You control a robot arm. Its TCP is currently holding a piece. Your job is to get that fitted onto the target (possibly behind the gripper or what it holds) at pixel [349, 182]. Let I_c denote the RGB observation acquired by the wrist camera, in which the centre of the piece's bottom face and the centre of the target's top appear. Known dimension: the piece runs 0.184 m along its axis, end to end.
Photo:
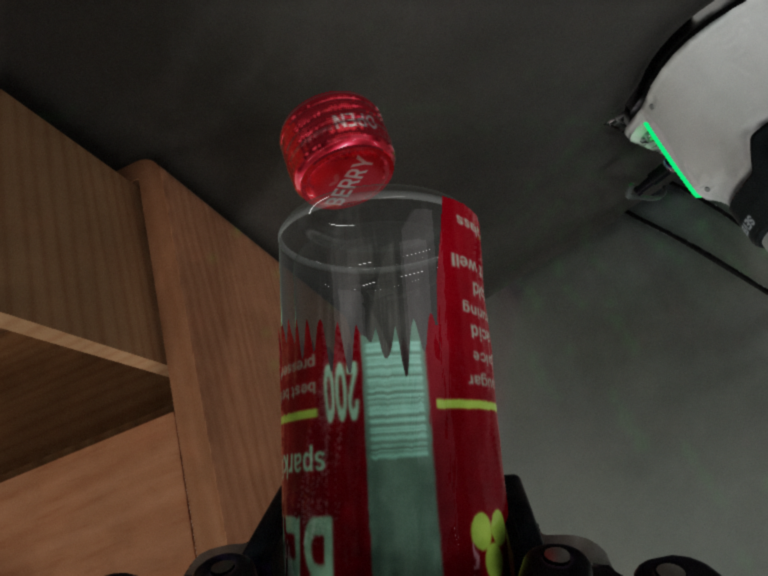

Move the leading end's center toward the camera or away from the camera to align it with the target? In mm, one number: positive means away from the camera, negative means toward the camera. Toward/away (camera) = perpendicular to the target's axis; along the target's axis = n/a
-13.1
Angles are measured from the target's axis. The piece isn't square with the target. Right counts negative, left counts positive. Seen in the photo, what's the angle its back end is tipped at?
15°
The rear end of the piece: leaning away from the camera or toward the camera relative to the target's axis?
away
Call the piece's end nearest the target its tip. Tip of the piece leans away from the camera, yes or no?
No
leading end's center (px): (377, 223)
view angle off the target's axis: 55 degrees
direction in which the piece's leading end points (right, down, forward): [-0.06, -0.95, 0.30]
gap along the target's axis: 6.5 mm
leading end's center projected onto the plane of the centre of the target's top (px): (370, 204)
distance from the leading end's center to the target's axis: 13.6 mm
